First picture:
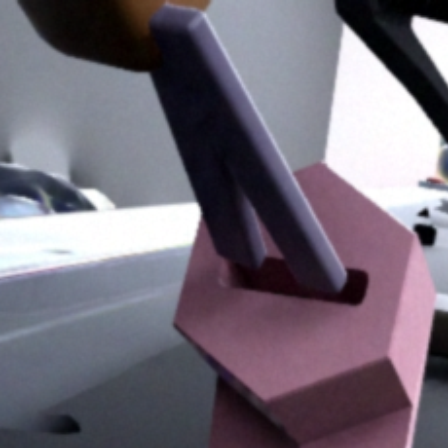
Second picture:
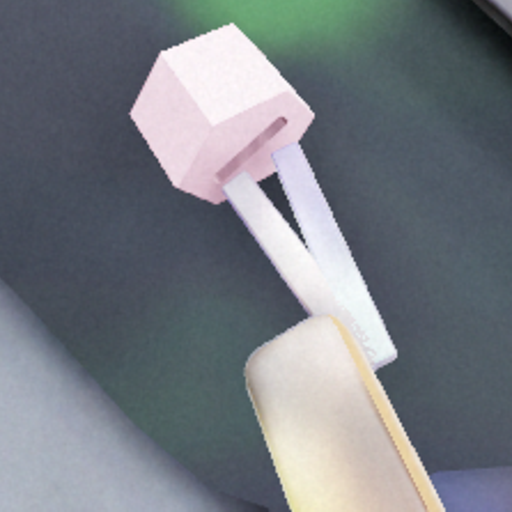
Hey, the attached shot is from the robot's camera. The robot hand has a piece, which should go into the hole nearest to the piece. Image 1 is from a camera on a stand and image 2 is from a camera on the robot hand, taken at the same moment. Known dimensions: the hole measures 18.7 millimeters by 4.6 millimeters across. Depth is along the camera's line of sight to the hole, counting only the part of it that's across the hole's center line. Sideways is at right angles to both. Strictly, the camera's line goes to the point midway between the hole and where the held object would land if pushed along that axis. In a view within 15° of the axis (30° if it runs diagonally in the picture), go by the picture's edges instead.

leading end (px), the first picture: (284, 271)
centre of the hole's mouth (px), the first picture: (293, 278)
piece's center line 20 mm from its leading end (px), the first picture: (228, 164)
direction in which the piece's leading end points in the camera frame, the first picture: [0.22, 0.43, 0.88]
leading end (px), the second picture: (259, 163)
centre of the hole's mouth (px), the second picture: (250, 150)
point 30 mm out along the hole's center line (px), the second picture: (343, 275)
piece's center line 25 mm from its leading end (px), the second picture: (314, 274)
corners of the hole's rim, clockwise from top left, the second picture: (209, 179), (281, 114), (289, 121), (219, 184)
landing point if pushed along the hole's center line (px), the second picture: (250, 151)
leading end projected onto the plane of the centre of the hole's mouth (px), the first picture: (291, 281)
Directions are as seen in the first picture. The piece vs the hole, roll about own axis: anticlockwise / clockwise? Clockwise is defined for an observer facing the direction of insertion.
clockwise
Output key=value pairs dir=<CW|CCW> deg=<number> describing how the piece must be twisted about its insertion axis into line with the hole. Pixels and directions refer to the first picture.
dir=CCW deg=11
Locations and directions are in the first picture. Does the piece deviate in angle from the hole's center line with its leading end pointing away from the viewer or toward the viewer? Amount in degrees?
12 deg toward
